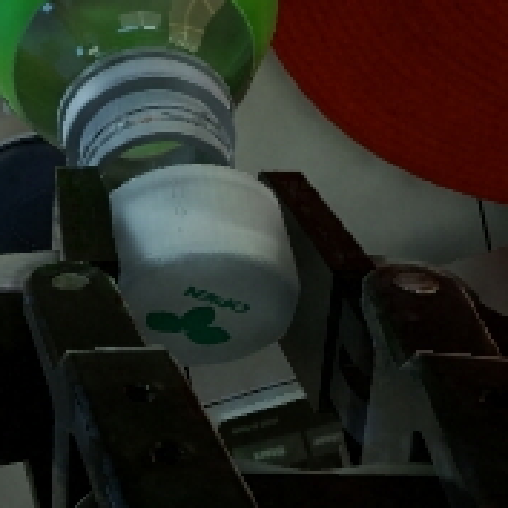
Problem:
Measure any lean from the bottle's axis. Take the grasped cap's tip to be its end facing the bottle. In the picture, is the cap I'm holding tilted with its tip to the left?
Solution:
No
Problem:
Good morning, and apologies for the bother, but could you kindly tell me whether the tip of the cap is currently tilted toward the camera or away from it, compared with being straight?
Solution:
Toward
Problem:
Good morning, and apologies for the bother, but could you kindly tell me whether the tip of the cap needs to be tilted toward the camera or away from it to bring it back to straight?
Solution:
Away
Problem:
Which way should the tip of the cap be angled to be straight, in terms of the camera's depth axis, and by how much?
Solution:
Away from the camera, 7.8°
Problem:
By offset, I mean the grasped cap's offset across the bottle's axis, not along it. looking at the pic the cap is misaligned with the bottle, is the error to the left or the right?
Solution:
to the right
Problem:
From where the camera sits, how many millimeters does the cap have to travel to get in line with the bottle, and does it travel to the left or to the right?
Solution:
2.7 mm, to the left
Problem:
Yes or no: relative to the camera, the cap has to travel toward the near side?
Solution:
No
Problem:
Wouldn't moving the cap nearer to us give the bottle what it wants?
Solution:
No
